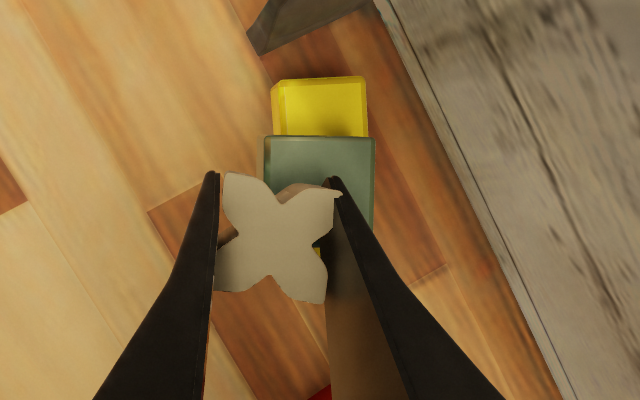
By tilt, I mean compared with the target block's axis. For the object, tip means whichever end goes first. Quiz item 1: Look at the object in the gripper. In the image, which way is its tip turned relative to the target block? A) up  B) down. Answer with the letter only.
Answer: B
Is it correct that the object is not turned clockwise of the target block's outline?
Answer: No
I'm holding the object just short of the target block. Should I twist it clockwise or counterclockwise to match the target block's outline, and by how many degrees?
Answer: Counterclockwise, 9 degrees.
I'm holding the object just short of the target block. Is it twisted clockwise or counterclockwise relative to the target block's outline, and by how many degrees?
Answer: Clockwise, 9 degrees.
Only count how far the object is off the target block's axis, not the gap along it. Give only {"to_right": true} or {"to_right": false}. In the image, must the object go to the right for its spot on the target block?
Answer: {"to_right": true}
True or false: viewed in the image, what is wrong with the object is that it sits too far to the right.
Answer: False
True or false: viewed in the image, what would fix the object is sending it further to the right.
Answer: True
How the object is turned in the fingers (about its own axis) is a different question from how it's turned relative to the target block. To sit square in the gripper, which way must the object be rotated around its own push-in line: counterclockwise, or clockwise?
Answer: It must be rotated counterclockwise, by 7 degrees.
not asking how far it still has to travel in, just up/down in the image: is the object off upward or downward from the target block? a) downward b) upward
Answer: a
